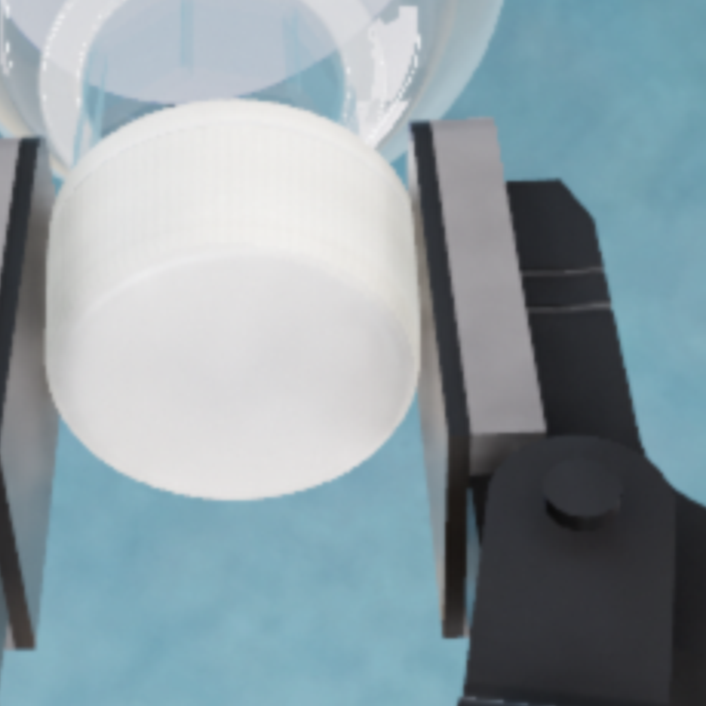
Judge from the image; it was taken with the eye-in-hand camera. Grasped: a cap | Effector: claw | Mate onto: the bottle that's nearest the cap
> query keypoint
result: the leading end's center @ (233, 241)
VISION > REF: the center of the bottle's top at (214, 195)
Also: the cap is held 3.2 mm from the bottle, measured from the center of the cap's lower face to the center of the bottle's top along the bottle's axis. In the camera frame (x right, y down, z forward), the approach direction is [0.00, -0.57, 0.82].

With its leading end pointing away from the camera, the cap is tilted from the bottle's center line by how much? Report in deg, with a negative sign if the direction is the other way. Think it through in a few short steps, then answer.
Leading end at (233, 241)
10 mm back along its center line: (232, 324)
If it were straight, that would be at (234, 311)
The difference has a component of 13.0 px away from the camera
At about 10.05 px/mm, that's 13.0 / 10.05 = 1.3 mm
Its tail end leans asin(1.3 / 10) = 7° that way, so its leading end points toward the camera
=> -7
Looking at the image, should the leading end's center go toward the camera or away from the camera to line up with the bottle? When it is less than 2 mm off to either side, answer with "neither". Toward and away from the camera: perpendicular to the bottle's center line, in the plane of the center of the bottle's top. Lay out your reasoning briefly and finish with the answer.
Leading end at (233, 241), bottle at (214, 195)
Gap along the axis ≈ 3.2 mm
Pushed straight on, it lands at (232, 220)
Its miss has a component of 25.7 px away from the camera
Scale that way ≈ 9.86 px/mm
Offset = 25.7 / 9.86 = 2.6 mm
=> toward
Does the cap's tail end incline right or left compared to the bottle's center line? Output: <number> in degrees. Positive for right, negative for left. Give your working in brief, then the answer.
Leading end at (233, 241)
10 mm back along its center line: (232, 324)
If it were straight, that would be at (234, 311)
The difference has a component of 1.9 px left
At about 12.47 px/mm, that's 1.9 / 12.47 = 0.2 mm
Its tail end leans asin(0.2 / 10) = 1° that way, so its leading end points right
=> -1
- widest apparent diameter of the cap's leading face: 367 px
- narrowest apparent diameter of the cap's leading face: 274 px
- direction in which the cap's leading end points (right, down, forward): [0.02, -0.68, 0.74]
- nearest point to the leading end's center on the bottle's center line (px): (214, 215)
